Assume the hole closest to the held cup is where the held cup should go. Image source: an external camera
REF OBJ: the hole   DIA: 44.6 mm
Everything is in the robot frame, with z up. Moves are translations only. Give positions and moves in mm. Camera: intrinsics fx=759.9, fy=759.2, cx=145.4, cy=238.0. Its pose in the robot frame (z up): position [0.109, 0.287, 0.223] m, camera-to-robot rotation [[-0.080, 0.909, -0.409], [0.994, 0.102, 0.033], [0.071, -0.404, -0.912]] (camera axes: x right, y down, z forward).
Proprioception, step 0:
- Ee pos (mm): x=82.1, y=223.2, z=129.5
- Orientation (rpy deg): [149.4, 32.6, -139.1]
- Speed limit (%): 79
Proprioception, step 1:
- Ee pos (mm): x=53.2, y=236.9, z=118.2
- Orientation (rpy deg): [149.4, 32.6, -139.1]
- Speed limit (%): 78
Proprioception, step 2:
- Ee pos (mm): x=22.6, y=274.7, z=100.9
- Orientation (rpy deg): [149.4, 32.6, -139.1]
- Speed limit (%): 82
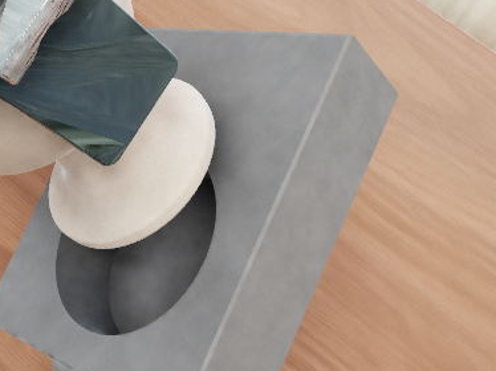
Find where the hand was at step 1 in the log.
x=53.2, y=236.9, z=118.2

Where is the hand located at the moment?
x=22.6, y=274.7, z=100.9
